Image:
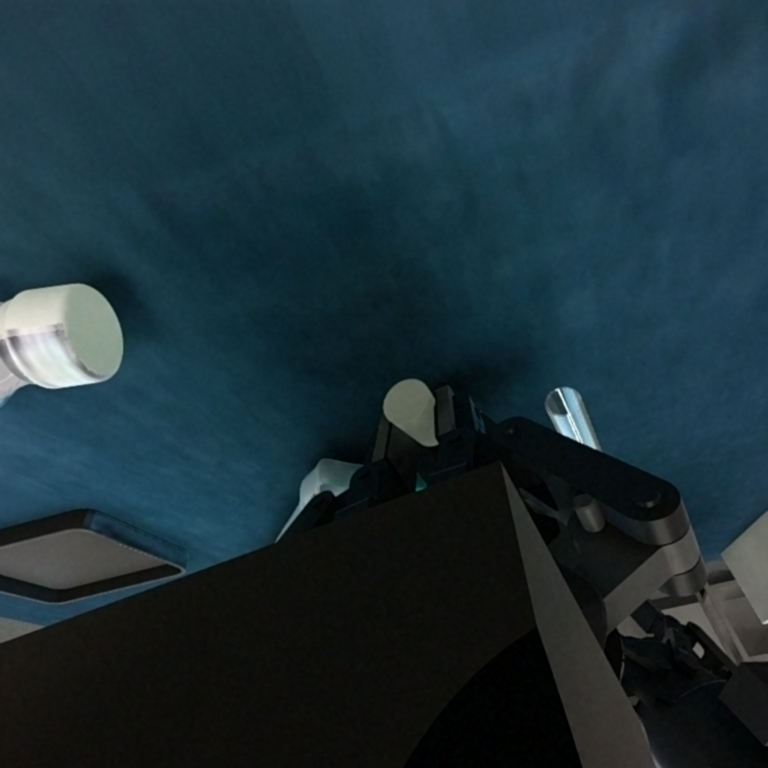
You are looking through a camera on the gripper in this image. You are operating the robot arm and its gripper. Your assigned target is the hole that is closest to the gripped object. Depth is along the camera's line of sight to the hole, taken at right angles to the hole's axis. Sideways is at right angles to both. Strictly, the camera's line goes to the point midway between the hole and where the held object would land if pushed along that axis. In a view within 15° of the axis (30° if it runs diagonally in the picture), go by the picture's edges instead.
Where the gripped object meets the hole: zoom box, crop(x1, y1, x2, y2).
crop(390, 360, 520, 490)
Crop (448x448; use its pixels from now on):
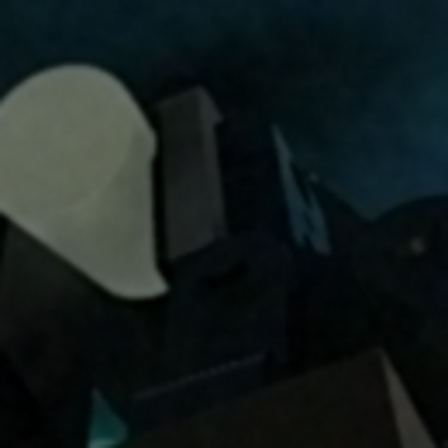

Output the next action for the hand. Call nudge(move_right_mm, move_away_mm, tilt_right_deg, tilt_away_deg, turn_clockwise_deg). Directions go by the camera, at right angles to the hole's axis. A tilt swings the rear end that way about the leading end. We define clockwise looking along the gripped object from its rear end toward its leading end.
nudge(0.8, -0.1, 1, 4, 0)

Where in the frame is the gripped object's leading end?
(147, 241)

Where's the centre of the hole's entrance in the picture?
(206, 296)

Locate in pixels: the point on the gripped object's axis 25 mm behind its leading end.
(60, 148)

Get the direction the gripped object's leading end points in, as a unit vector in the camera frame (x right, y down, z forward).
[0.47, 0.50, 0.73]

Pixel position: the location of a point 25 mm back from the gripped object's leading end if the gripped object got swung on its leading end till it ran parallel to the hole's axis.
(55, 138)

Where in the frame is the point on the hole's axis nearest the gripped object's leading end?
(152, 236)

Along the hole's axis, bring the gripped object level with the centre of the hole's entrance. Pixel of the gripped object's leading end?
(201, 300)
